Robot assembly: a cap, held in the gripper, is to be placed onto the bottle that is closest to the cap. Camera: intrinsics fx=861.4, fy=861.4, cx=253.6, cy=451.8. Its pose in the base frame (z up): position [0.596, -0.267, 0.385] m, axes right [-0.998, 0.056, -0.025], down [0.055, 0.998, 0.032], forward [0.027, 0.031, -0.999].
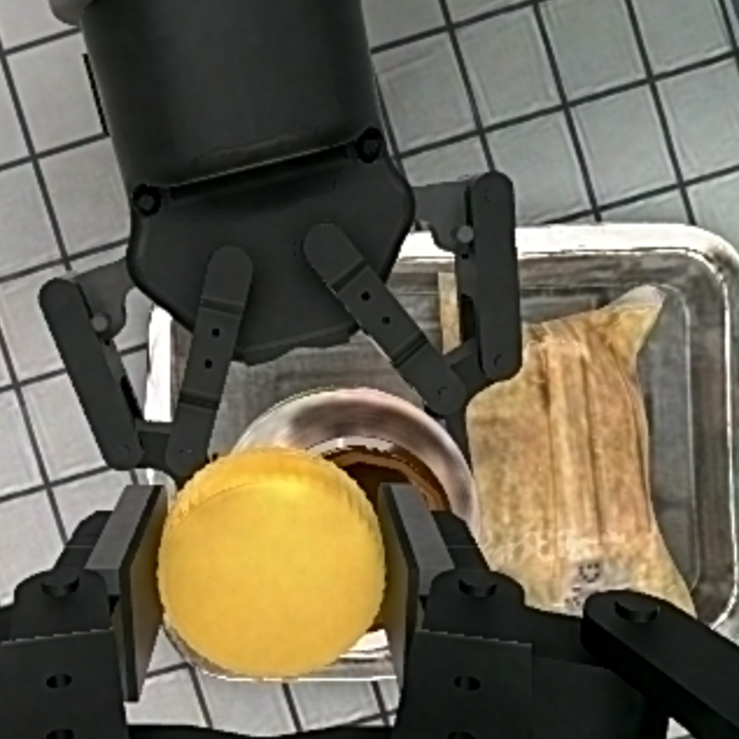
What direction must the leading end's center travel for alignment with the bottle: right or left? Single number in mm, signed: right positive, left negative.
17.4
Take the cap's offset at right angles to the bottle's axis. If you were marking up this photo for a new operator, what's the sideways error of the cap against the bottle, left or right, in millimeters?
Left, 17.4 mm
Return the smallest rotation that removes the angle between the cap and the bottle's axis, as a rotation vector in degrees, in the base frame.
[18, -1, 0]
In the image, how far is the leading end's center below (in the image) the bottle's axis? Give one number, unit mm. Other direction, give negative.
-0.1
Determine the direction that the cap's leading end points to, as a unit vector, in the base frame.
[-0.02, -0.31, -0.95]
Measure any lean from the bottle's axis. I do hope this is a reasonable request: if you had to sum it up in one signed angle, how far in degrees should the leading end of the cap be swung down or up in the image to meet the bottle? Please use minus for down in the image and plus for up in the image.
-18°
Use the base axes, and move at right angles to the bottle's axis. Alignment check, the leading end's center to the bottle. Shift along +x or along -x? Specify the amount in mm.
17.3 mm -x
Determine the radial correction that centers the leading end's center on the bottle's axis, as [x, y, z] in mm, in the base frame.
[-17.3, 1.1, 0.0]
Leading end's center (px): (271, 548)
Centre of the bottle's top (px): (363, 544)
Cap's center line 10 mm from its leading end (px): (271, 574)
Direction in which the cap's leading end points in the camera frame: [0.03, -0.34, 0.94]
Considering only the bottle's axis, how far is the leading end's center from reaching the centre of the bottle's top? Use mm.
Unclear from nearly end-on: about 0 to 12 mm. A look from the side would settle it.
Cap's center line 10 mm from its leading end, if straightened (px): (271, 556)
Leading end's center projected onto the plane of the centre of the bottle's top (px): (271, 543)
